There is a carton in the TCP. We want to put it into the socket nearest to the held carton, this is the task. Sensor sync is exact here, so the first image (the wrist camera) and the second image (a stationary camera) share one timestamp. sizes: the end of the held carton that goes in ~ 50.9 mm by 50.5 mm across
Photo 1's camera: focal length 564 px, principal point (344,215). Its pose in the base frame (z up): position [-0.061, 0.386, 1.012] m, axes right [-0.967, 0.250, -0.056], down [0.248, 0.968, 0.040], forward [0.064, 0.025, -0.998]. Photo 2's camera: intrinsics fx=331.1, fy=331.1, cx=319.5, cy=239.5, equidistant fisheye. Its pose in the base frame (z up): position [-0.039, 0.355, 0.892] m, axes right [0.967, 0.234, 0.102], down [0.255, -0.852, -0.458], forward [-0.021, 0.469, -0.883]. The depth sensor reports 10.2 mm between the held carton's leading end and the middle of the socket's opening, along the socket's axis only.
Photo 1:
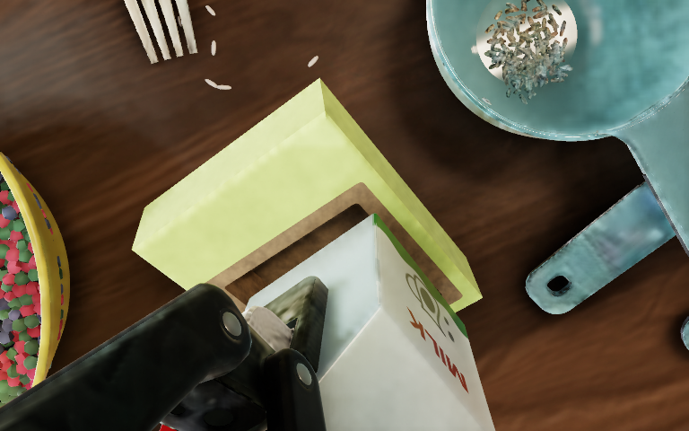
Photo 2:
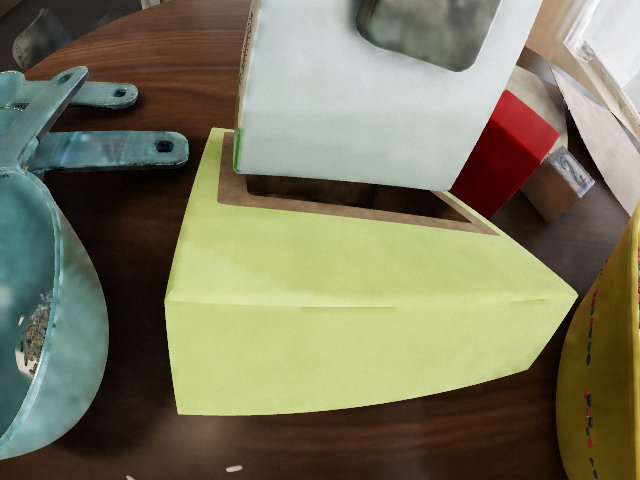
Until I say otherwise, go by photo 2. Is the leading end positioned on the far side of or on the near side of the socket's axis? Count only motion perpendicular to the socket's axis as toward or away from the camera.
far side
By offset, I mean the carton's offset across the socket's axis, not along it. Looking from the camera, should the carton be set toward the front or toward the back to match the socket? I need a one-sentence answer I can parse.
It should be set toward the front.
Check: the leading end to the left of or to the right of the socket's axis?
left
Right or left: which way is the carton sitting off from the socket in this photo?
left
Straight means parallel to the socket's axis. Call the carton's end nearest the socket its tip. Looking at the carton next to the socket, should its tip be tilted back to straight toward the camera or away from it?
Its tip should be tilted back toward the camera.
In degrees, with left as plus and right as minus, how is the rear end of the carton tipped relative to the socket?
-2°
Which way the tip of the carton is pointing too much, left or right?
It points too much to the left.
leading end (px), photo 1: (357,311)
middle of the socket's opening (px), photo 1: (337,292)
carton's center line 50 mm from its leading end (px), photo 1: (357,420)
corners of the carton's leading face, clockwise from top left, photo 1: (248,297), (375,210), (466,325), (342,399)
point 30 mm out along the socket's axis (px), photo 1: (346,363)
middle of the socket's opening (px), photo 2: (341,170)
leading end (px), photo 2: (329,129)
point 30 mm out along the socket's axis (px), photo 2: (368,63)
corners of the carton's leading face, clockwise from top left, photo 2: (236,87), (382,107), (449,194), (231,175)
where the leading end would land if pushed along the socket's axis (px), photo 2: (321,164)
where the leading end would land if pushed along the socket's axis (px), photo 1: (354,289)
